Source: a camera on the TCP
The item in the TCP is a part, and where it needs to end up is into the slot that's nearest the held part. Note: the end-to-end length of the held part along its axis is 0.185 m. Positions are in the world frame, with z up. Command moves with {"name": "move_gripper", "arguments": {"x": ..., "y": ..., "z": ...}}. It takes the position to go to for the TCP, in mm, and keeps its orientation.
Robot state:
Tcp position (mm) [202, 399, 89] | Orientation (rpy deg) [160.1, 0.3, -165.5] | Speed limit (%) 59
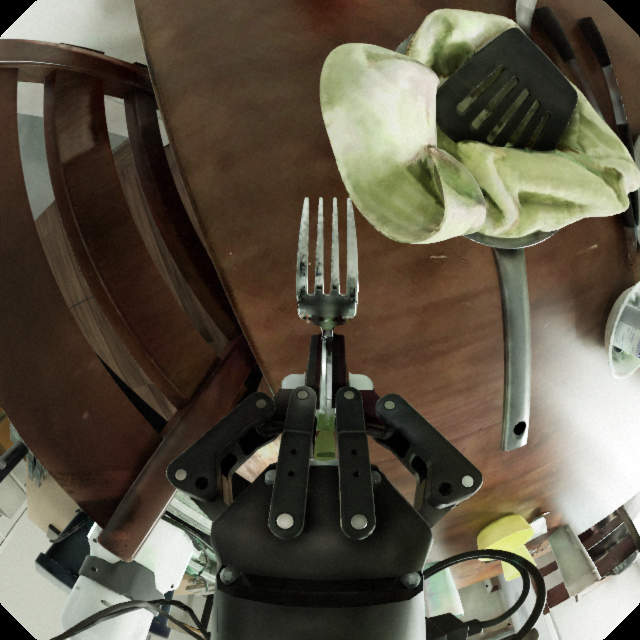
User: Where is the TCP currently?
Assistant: [202, 399, 89]
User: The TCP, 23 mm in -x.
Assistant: {"name": "move_gripper", "arguments": {"x": 179, "y": 399, "z": 89}}
